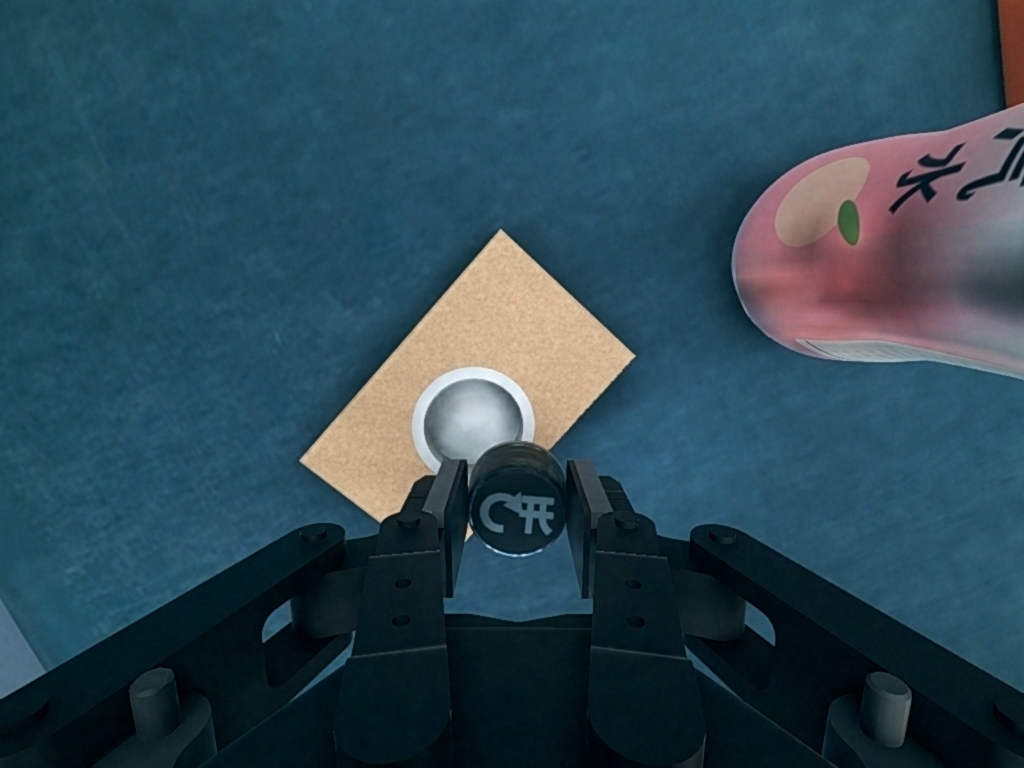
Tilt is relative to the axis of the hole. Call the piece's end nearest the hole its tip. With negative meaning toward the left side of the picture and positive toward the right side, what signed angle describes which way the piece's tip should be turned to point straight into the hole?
-6°
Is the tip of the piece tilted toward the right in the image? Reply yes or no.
yes
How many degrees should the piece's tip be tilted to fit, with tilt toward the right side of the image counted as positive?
-6°
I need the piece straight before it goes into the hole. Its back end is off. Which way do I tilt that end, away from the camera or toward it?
Toward the camera.
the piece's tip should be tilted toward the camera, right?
no
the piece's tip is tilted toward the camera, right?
yes
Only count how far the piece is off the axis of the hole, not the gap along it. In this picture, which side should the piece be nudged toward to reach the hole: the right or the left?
It should be nudged toward the left.
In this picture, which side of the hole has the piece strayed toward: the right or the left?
It has strayed toward the right.
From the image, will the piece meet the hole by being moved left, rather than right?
Yes
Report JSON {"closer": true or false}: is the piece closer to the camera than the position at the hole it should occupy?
{"closer": false}
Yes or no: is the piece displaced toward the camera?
No
